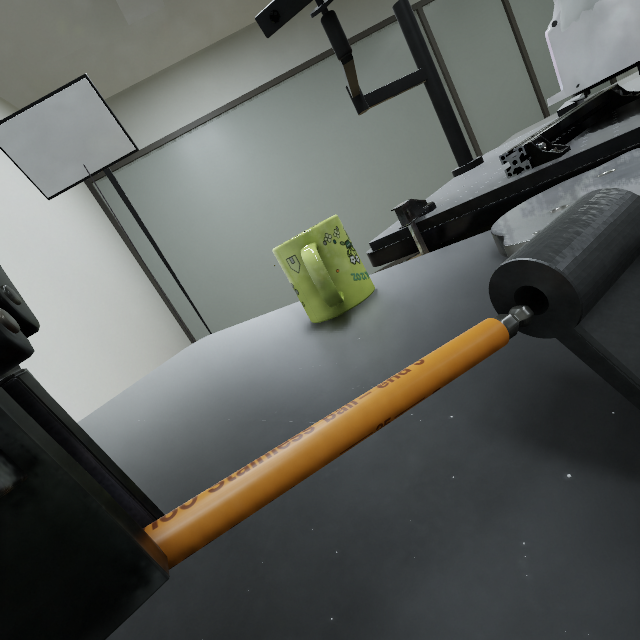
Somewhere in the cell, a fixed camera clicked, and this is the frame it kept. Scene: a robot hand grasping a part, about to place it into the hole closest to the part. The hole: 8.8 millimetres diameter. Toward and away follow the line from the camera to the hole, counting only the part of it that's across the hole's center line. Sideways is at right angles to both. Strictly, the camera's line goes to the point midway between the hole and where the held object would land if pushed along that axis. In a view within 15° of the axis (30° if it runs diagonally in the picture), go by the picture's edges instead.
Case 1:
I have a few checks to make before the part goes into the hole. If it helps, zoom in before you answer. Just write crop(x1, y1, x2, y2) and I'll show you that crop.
crop(440, 260, 580, 400)
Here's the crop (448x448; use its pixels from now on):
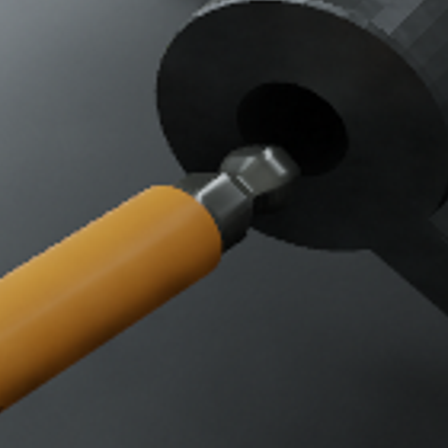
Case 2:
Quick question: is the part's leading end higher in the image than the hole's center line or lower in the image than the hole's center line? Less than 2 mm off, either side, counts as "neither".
neither
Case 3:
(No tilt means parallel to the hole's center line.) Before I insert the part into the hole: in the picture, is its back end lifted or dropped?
Lifted
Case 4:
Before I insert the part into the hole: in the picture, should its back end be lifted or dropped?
Dropped
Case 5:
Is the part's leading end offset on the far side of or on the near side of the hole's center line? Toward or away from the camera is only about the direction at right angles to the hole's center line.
Far side
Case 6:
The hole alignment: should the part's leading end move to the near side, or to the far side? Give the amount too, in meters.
0.0016 m to the near side
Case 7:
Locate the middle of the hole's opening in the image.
(290, 129)
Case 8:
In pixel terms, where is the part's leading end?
(276, 168)
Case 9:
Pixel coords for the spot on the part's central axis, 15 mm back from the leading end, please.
(151, 248)
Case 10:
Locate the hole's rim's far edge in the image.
(260, 159)
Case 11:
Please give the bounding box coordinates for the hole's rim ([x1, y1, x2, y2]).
[236, 82, 348, 176]
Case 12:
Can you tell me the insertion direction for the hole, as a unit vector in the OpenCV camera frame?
[0.74, -0.52, 0.42]
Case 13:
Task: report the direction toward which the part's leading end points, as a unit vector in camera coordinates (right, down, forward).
[0.83, -0.41, 0.38]
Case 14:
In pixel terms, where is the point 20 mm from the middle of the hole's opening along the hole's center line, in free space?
(149, 267)
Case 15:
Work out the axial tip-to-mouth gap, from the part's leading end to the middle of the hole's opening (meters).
0.0025
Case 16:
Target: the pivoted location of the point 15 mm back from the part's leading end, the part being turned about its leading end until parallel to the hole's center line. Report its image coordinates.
(172, 271)
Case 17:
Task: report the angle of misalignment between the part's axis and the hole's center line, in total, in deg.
8
